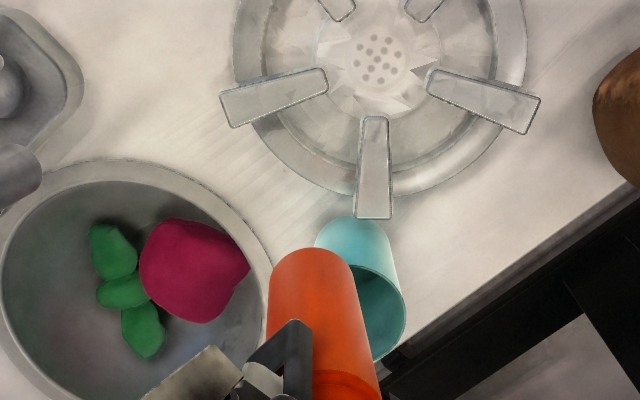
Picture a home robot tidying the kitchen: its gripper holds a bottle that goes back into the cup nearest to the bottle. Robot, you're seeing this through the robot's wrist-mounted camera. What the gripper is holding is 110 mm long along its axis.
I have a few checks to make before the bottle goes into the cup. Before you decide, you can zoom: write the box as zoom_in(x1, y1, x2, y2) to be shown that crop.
zoom_in(140, 90, 450, 400)
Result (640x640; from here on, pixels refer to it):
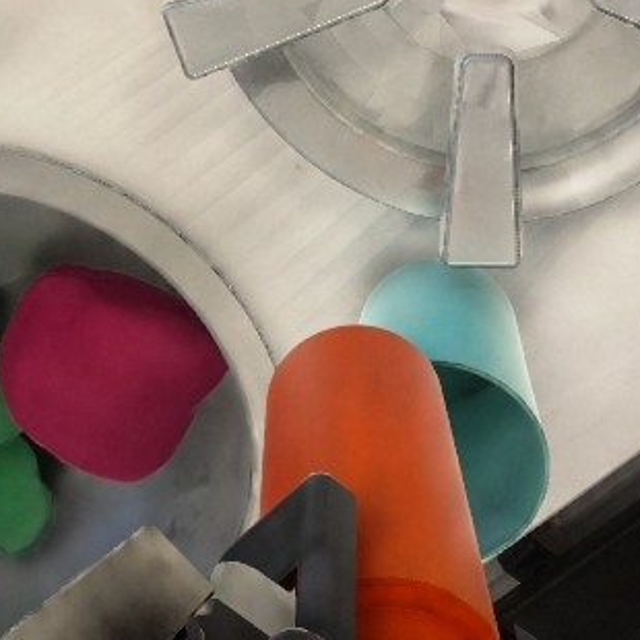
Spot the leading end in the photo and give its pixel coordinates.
(354, 402)
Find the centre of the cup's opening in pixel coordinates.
(431, 468)
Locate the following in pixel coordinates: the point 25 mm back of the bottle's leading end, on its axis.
(359, 468)
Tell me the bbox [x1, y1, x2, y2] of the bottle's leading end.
[266, 322, 441, 478]
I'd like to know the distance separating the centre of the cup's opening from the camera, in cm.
26.4 cm
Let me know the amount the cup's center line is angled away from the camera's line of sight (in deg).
30
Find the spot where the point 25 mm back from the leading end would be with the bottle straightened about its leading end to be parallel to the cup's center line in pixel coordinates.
(342, 468)
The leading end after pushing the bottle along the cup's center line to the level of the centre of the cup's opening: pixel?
(356, 388)
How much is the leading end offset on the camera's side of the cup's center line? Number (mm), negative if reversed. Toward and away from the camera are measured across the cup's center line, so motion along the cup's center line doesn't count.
+15.8
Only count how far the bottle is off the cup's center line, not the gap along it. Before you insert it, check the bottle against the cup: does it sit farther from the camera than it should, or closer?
Closer
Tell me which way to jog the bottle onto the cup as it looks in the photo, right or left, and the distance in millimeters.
Right, 16.3 millimeters
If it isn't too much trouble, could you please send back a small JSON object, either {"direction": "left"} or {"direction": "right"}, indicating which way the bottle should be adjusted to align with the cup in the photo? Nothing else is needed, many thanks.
{"direction": "right"}
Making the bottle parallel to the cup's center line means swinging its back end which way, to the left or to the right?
Left
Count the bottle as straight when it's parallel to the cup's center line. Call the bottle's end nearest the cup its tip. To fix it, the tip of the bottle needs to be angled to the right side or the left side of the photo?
It needs to be angled to the right side.
